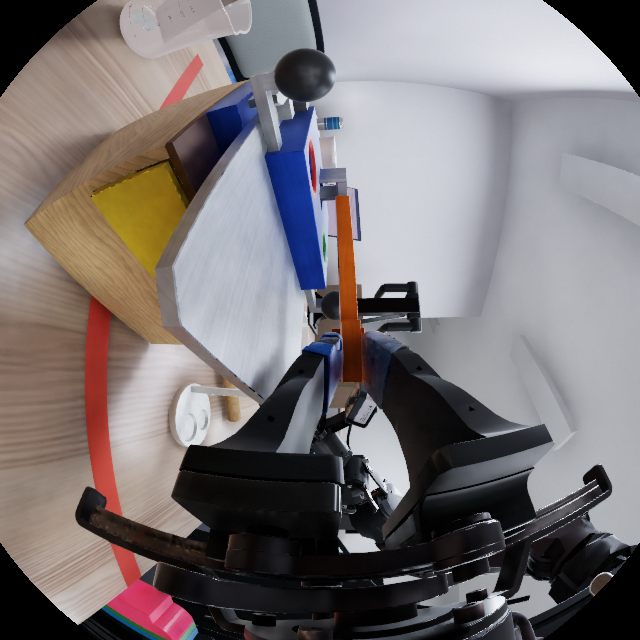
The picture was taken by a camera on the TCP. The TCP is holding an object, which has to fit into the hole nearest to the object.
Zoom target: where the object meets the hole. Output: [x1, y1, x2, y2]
[300, 160, 400, 260]
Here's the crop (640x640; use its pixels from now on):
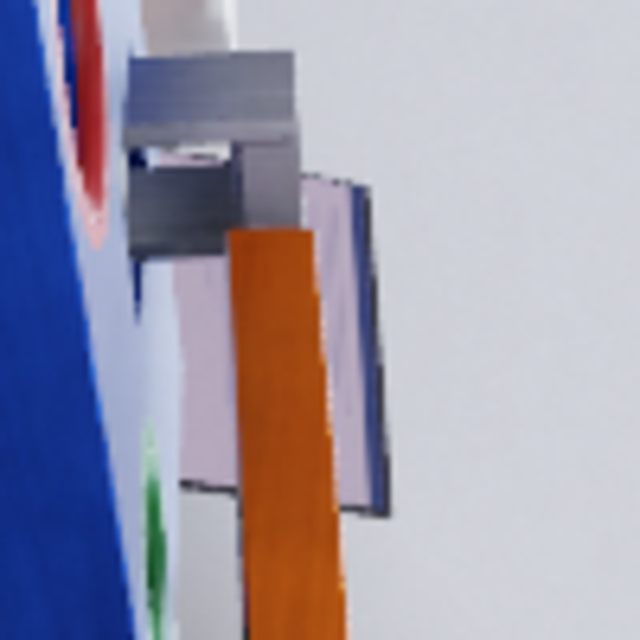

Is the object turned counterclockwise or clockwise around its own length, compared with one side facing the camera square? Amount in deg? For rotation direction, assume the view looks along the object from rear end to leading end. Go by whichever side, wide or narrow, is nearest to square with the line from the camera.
clockwise, 4.0 deg

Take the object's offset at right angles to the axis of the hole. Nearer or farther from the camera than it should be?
farther

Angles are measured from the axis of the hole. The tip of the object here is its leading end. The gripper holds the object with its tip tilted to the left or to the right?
The tip is tilted to the left.

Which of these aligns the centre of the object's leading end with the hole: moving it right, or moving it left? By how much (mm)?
left, 9 mm

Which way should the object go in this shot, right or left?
It should go left.

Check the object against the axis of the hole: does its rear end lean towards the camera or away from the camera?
away
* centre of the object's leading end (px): [269, 241]
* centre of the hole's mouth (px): [174, 192]
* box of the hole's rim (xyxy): [108, 146, 238, 238]
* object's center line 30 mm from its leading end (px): [285, 517]
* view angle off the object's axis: 51.9 deg
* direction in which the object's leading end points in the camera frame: [-0.01, -0.98, 0.21]
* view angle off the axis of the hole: 32.3 deg
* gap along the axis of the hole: 5 mm
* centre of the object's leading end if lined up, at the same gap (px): [173, 221]
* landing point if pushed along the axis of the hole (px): [268, 212]
